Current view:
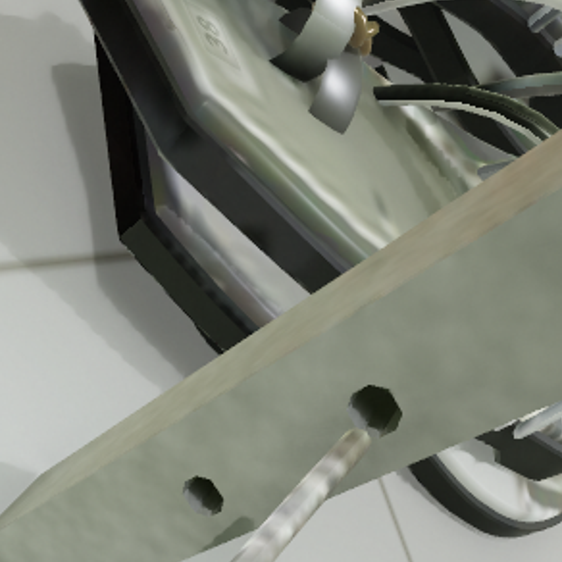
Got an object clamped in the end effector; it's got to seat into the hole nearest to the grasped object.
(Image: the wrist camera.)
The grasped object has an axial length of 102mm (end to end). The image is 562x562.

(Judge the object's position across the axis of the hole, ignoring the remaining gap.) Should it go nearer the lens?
No
